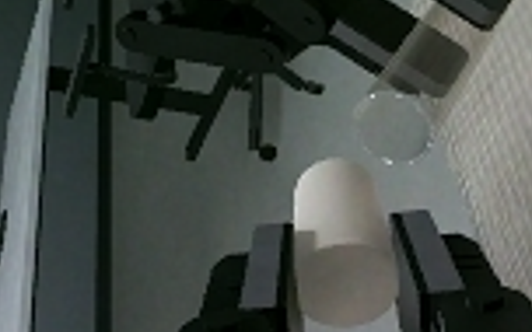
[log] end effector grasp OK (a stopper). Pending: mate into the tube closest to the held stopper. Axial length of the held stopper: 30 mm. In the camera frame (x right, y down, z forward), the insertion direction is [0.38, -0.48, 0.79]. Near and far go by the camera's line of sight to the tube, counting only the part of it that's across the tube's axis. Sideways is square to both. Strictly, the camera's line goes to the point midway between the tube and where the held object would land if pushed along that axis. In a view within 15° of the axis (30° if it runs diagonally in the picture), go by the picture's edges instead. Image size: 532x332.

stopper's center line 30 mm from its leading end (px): x=346, y=288
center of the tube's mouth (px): x=392, y=130
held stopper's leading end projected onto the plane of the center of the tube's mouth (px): x=391, y=109
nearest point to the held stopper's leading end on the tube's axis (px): x=337, y=213
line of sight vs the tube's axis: 37°
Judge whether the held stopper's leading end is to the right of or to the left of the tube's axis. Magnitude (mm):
left, 2.9 mm
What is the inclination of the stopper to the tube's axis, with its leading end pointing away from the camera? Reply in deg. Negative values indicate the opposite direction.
+15
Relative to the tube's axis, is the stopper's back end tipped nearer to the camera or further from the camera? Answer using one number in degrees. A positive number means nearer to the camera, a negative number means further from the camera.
+15
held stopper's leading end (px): x=335, y=190
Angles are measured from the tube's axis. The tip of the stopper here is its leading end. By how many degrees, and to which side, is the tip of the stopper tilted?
21° to the left
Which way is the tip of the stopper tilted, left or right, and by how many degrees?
Left, 21 degrees
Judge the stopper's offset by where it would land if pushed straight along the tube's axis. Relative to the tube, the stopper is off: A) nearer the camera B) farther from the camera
A
